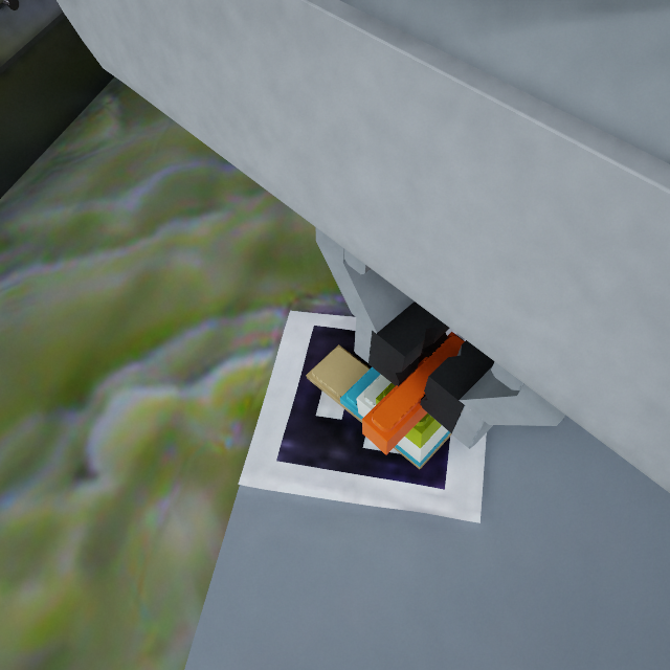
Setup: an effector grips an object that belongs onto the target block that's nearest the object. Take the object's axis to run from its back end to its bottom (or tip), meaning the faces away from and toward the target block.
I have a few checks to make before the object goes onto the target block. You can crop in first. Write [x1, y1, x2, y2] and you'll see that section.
[310, 300, 530, 520]
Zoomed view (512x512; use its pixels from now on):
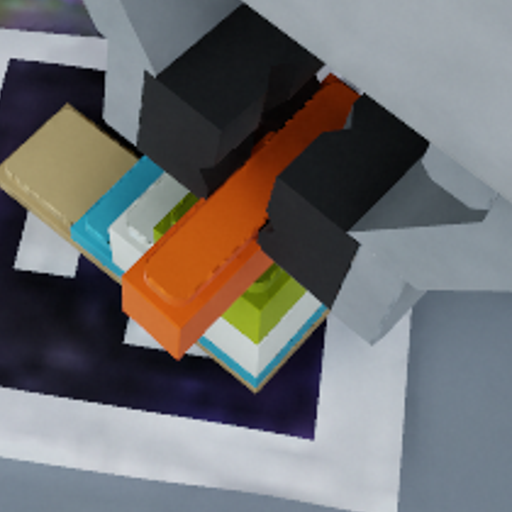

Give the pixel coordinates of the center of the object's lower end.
[252, 232]

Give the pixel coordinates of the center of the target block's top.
[249, 214]

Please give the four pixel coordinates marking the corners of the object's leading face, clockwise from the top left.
[122, 310], [320, 114], [375, 157], [177, 361]

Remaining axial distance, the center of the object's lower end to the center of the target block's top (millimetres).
7.1 mm

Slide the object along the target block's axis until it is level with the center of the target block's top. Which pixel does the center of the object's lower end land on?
[250, 262]

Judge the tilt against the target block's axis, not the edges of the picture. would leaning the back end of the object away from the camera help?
yes

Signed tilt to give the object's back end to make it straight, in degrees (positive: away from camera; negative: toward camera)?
+4.2°

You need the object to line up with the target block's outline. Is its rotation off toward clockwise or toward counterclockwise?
It's off toward clockwise.

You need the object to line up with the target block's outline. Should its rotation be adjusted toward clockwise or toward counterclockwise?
It should be adjusted toward counterclockwise.

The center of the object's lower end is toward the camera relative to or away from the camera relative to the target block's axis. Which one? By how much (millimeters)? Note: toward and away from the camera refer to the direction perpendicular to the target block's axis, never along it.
toward, 6.0 mm

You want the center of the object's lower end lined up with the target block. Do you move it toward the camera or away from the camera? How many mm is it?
away, 6.0 mm

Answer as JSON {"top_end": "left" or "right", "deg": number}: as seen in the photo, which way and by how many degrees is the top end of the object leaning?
{"top_end": "right", "deg": 2.8}
